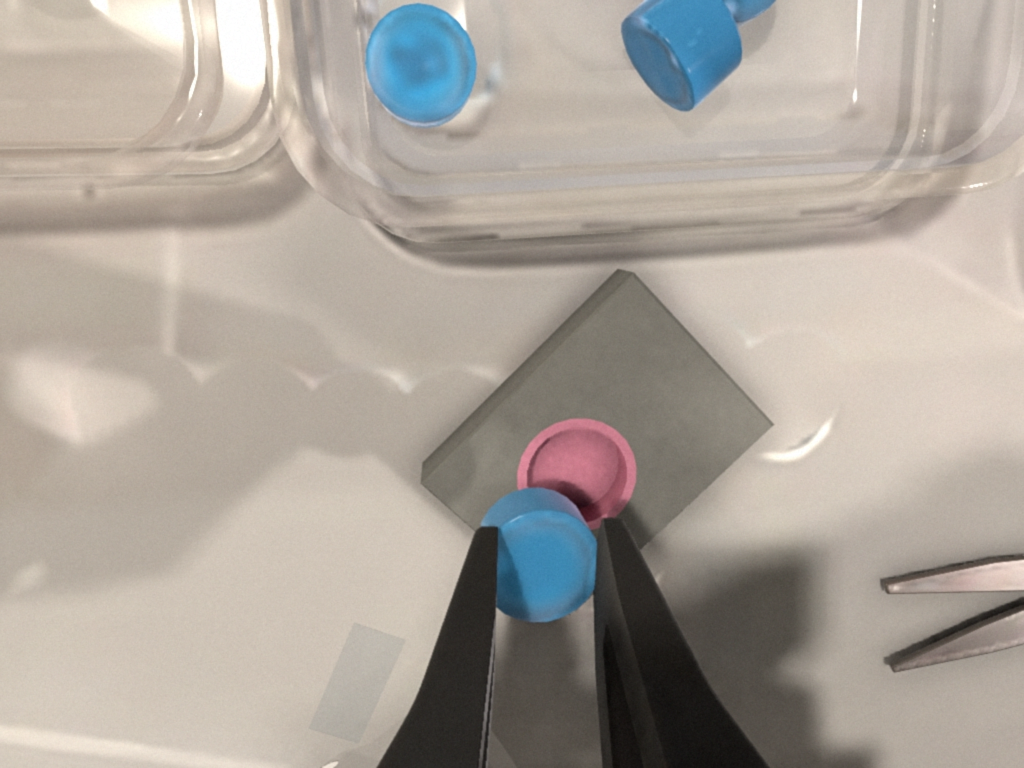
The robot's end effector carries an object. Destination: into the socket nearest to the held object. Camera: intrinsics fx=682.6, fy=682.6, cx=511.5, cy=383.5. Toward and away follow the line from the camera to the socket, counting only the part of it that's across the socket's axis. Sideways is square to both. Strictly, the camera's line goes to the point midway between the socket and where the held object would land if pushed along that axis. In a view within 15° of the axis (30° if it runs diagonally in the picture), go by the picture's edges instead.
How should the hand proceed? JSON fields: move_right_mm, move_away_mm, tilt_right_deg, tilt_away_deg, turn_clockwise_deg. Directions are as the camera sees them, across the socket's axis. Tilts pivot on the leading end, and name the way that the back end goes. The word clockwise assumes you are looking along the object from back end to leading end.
{"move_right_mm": 12.1, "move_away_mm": -0.9, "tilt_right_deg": -1, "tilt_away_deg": 0, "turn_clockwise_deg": 0}

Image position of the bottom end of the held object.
(531, 537)

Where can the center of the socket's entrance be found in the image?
(577, 476)

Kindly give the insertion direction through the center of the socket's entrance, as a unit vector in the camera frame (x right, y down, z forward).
[-0.10, -0.22, 0.97]

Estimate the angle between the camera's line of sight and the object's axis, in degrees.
26

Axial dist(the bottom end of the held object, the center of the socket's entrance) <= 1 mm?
no

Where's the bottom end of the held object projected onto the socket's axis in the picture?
(593, 507)

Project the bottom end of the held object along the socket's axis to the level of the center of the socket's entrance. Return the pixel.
(522, 503)
